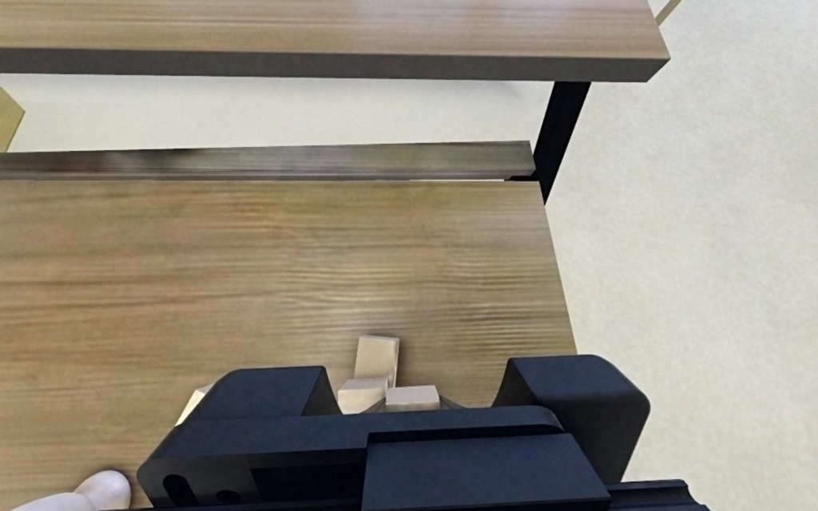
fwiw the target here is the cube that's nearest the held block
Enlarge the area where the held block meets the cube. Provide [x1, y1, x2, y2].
[280, 251, 540, 511]
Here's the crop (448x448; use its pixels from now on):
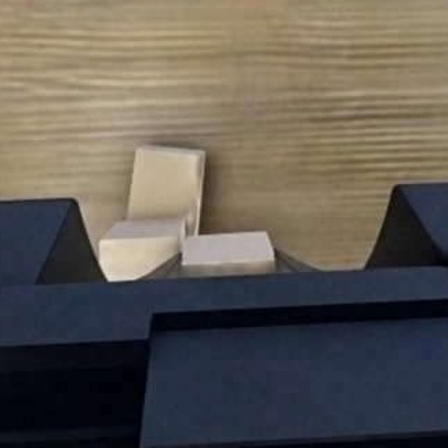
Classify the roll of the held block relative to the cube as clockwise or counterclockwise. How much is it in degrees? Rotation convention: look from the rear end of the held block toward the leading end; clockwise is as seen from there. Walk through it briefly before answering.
Across its leading end, its midline runs from [186, 280] to [269, 276]
Matched to the cube, that would run from [186, 281] to [269, 276]
So it's rolled about 0°
Final answer: 0°
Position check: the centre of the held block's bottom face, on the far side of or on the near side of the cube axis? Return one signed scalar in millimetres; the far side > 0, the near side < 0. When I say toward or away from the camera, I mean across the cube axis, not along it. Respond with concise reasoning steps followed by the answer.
Leading end at [228, 278], cube at [139, 283]
Gap along the axis ≈ 1.6 mm
Pushed straight on, it lands at [228, 277]
Its miss has a component of 19.6 px to the near side
Scale that way ≈ 3.16 px/mm
Offset = 19.6 / 3.16 = 6.2 mm
Final answer: -6.2
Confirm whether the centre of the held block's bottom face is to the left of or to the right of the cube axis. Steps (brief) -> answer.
Leading end at [228, 278], cube at [139, 283]
Gap along the axis ≈ 1.6 mm
Pushed straight on, it lands at [228, 277]
Its miss has a component of 86.2 px right
Scale that way ≈ 2.83 px/mm
Offset = 86.2 / 2.83 = 30.5 mm
Final answer: right
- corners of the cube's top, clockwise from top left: [98, 239], [180, 235], [182, 328], [96, 334]
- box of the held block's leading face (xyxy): [185, 231, 272, 328]
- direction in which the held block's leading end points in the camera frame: [-0.02, 0.22, 0.98]
